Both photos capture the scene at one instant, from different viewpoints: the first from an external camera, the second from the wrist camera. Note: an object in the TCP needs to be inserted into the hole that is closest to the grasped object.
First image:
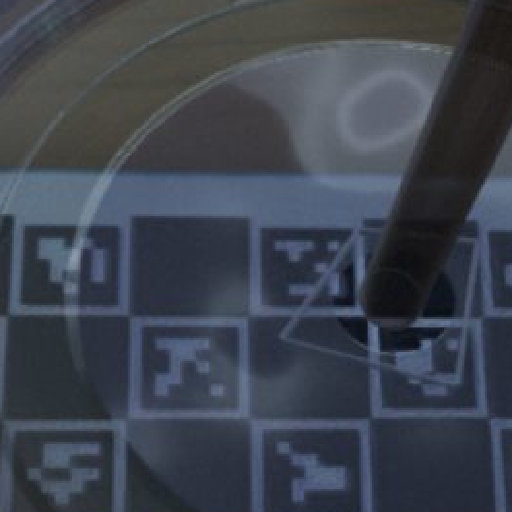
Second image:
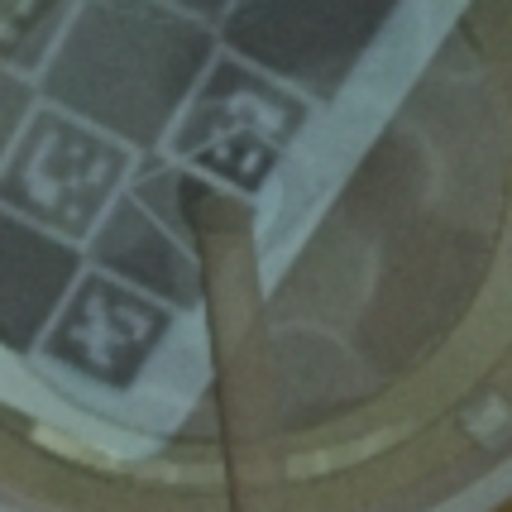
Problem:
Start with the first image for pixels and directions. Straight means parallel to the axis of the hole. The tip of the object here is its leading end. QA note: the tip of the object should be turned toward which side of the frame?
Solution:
Right
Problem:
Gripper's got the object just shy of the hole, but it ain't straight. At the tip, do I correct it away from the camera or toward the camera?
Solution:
Toward
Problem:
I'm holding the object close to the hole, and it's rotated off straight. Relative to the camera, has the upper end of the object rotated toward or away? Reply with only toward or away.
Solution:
toward
